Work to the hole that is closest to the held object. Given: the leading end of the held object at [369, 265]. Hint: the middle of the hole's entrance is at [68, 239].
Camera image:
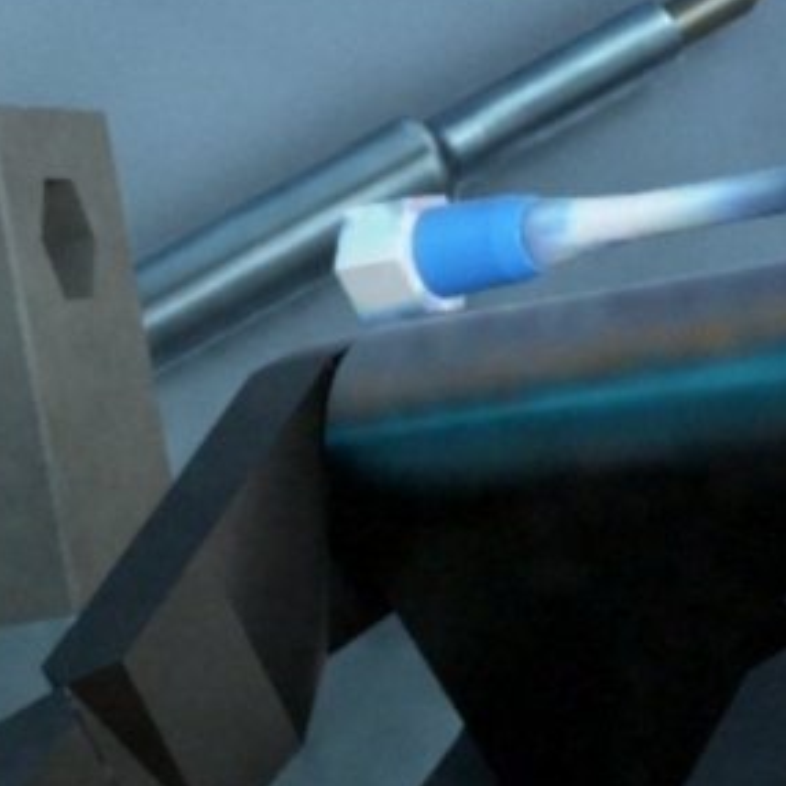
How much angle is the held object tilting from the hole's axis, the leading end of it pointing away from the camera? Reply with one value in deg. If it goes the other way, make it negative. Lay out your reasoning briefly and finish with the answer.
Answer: If it were straight, the held object would be seen about 73° from end-on
It's seen about 55° from end-on
Its back end leans 73 - 55 = 18° towards the camera, so its leading end points away from the camera
Answer: 18

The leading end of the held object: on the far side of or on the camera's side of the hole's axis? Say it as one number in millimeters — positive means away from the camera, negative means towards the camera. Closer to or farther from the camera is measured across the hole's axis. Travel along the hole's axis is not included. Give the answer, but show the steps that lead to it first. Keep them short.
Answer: Leading end at [369, 265], hole at [68, 239]
Gap along the axis ≈ 22.0 mm
Pushed straight in, it lands at [93, 319]
Its miss has a component of 8.3 px away from the camera
Scale that way ≈ 5.11 px/mm
Offset = 8.3 / 5.11 = 1.6 mm
Answer: 1.6

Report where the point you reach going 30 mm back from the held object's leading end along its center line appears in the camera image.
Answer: [738, 198]

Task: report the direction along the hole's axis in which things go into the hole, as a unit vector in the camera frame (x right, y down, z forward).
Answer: [-0.92, 0.19, 0.35]

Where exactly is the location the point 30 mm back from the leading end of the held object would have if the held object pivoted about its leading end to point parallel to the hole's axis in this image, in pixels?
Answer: [780, 185]

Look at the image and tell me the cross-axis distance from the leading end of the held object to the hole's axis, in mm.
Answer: 6.4 mm
